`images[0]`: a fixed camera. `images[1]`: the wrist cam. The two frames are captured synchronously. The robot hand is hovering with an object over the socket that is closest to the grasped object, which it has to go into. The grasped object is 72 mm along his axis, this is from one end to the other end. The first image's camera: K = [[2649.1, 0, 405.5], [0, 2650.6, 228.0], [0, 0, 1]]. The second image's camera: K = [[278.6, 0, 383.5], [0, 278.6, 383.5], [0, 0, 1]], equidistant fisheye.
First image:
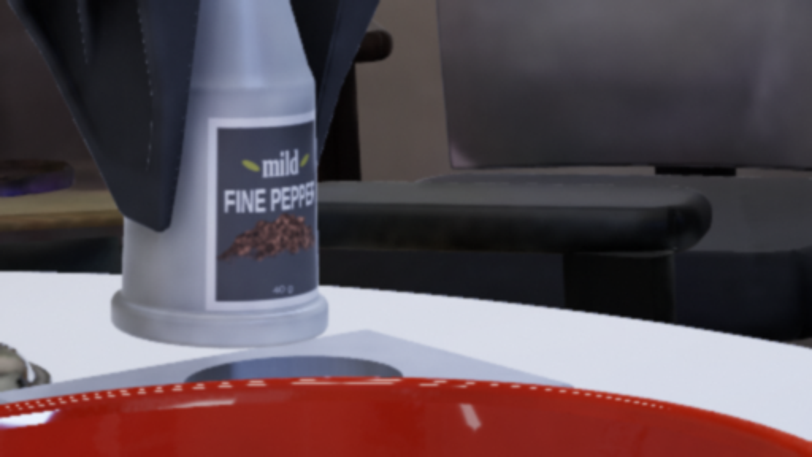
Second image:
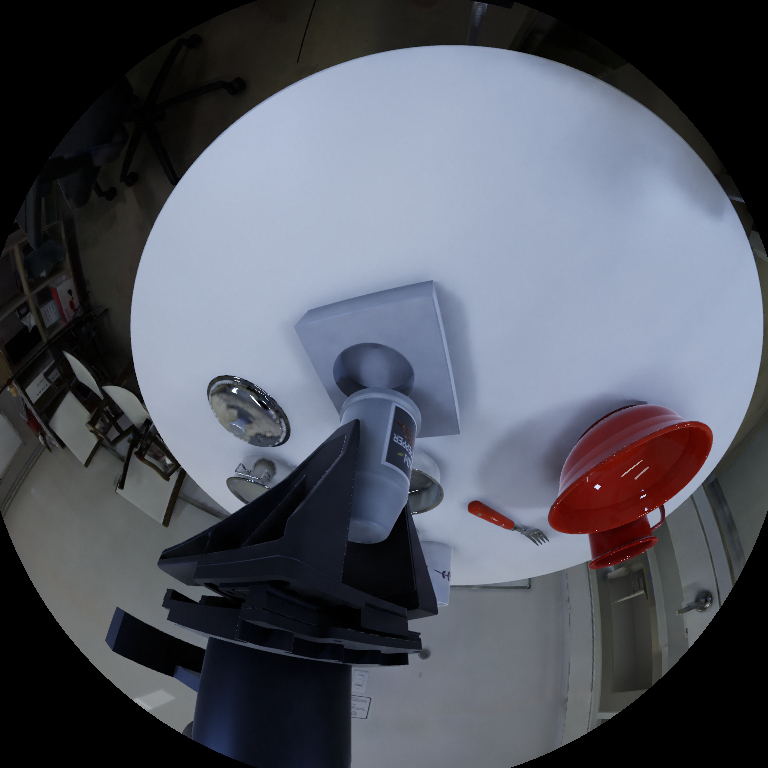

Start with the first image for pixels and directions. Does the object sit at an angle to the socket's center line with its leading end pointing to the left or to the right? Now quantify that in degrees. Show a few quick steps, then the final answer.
Leading end at (219, 326)
50 mm back along its center line: (224, 89)
If it were straight, that would be at (208, 89)
The difference has a component of 16.1 px to the right
At about 4.86 px/mm, that's 16.1 / 4.86 = 3.3 mm
Its tail end leans asin(3.3 / 50) = 4° that way, so its leading end points to the left
So: left, 4 degrees

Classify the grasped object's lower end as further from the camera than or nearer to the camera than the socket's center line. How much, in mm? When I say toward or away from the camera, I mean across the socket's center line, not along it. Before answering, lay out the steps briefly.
The first image: leading end at (219, 326), socket at (293, 379)
The second image: leading end at (380, 417), socket at (372, 377)
Let g be the gap along the axis, d the offset away from the first image's camera, and s the offset to the right in the first image
s ≈ -15.1 mm
In the first image it looks 11.8 mm out along the axis: 0.98 g + 0.22 d = 11.8
In the second image it looks 11.4 mm across the axis (right is positive): -1.0 d - 0.02 s = 11.4
Solving: g = 14.5 mm, d = -11.1 mm
So: nearer, 11.1 mm

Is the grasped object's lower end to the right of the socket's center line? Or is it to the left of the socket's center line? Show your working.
Leading end at (219, 326), socket at (293, 379)
Gap along the axis ≈ 14.7 mm
Pushed straight in, it lands at (222, 394)
Its miss has a component of 71.2 px to the left
Scale that way ≈ 4.71 px/mm
Offset = 71.2 / 4.71 = 15.1 mm
So: left
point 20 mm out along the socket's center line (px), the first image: (289, 288)
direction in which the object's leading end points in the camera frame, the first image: [-0.03, 0.99, 0.17]
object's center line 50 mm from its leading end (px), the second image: (364, 490)
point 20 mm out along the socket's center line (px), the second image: (365, 400)
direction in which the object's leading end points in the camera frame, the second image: [0.14, -0.58, 0.80]
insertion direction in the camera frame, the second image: [0.16, -0.63, 0.76]
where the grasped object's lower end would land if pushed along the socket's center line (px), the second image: (384, 400)

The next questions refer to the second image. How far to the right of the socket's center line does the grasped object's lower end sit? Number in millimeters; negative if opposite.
10.7

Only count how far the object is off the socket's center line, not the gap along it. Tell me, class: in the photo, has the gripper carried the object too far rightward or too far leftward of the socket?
It has carried it too far rightward.

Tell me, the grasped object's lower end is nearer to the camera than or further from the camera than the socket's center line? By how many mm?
further, 15.4 mm

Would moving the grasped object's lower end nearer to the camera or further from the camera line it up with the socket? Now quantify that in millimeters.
nearer, 15.4 mm
